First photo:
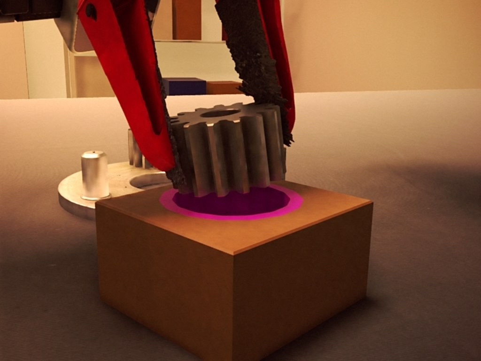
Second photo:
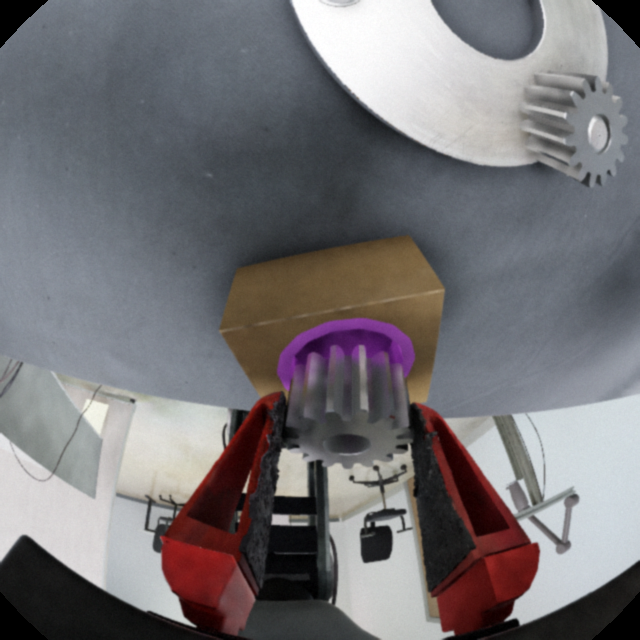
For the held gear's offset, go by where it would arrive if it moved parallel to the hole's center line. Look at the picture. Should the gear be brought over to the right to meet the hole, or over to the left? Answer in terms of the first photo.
right
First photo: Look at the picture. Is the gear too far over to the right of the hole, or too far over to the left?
left
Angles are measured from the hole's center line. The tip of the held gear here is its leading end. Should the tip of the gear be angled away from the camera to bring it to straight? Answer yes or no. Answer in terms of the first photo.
no
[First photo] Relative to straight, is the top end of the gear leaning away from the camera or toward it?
It leans 2 degrees toward the camera.
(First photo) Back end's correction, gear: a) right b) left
a
